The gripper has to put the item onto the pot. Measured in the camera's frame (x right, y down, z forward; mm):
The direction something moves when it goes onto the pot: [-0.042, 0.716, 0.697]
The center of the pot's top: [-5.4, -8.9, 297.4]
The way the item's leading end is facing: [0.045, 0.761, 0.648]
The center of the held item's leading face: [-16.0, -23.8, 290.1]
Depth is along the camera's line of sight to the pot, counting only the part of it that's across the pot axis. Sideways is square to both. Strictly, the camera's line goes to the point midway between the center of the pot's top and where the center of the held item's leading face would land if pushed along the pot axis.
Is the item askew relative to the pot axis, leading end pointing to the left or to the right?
Right

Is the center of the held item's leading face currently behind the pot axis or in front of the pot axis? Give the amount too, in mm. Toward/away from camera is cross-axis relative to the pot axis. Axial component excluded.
Behind, 5.3 mm

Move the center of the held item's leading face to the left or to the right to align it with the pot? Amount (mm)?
Right, 11.2 mm

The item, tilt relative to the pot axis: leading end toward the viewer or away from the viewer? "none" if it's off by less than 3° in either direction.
Toward
